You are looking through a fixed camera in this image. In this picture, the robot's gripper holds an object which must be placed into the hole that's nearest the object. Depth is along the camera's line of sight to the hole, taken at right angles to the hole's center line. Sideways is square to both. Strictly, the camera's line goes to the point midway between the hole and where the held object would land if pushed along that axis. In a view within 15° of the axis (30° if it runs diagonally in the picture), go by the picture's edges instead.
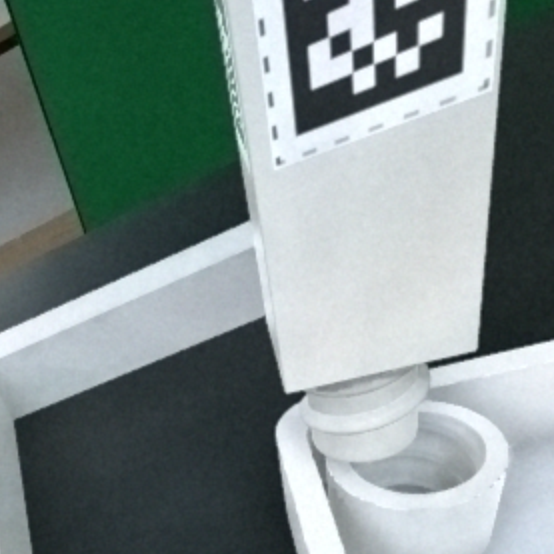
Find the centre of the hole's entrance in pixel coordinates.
(413, 451)
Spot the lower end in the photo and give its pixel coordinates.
(362, 435)
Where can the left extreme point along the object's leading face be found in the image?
(313, 438)
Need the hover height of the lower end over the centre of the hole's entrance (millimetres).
2 mm
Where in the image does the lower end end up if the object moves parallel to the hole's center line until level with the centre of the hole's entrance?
(362, 442)
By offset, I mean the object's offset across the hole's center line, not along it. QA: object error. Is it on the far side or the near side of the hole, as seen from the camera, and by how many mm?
Far side, 3 mm
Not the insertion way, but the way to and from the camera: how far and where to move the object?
3 mm closer to the camera
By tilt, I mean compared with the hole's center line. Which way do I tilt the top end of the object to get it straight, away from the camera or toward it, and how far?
Toward the camera, 5 degrees
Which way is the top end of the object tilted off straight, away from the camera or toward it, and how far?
Away from the camera, 5 degrees
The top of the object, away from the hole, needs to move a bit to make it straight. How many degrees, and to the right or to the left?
2° to the right
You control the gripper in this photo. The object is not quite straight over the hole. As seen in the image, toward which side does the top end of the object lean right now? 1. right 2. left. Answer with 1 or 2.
2
